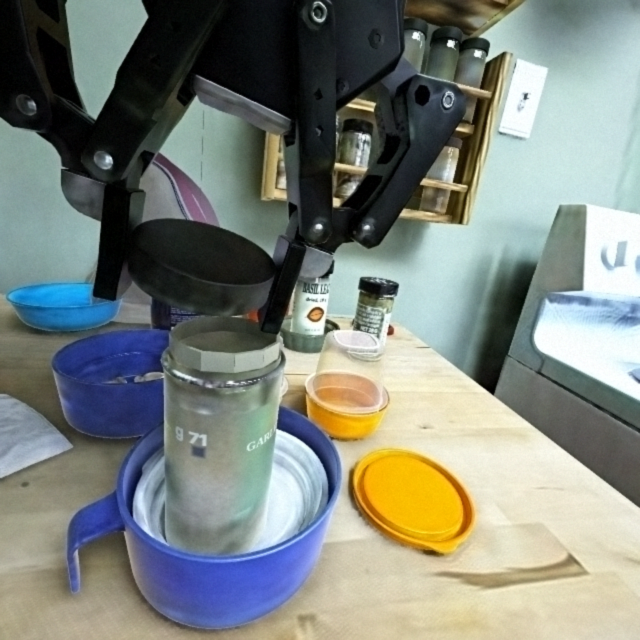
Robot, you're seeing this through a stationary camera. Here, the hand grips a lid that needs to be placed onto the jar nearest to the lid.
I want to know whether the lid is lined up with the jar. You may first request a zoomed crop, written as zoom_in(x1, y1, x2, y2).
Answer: zoom_in(20, 90, 340, 410)
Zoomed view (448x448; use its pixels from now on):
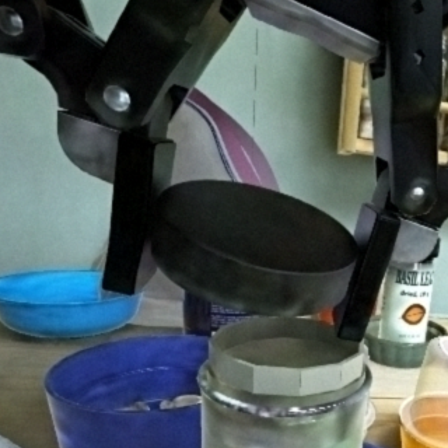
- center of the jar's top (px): (291, 339)
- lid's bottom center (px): (257, 262)
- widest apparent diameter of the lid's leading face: 200 px
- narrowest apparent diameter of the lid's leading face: 90 px
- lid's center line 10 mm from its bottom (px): (265, 229)
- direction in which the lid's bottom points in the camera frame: [-0.37, 0.80, 0.48]
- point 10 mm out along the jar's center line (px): (293, 306)
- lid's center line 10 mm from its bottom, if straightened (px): (258, 225)
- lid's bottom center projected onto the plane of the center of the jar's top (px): (255, 339)
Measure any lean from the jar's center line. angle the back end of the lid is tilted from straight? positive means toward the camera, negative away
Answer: +17°
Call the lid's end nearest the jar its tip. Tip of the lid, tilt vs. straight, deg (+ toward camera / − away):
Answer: -17°
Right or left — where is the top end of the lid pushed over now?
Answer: It is pushed over to the right.
